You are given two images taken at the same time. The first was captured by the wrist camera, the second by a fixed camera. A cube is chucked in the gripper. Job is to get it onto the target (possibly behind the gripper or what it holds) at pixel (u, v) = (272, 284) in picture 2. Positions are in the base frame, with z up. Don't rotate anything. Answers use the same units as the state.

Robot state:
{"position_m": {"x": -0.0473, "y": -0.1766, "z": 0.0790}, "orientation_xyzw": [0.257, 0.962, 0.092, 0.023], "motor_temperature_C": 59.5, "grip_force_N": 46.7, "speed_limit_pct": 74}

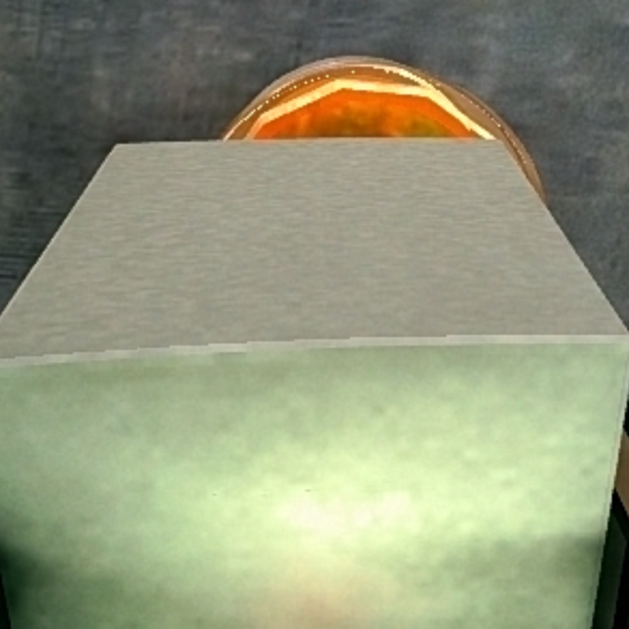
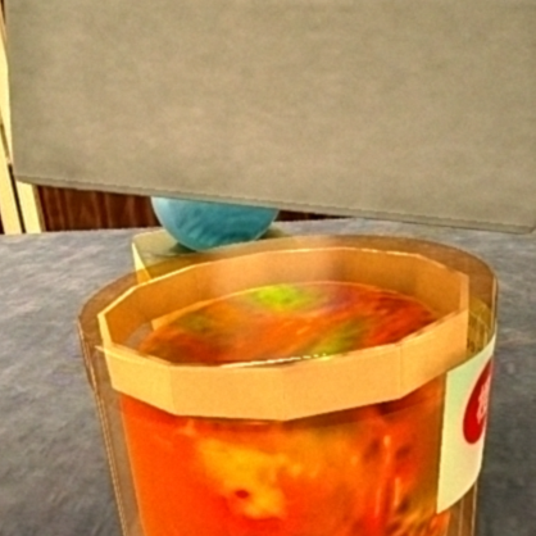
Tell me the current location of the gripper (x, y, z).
{"x": -0.0473, "y": -0.1766, "z": 0.0790}

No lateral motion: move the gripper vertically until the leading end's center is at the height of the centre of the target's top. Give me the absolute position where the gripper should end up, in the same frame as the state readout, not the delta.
{"x": -0.0473, "y": -0.1766, "z": 0.0534}
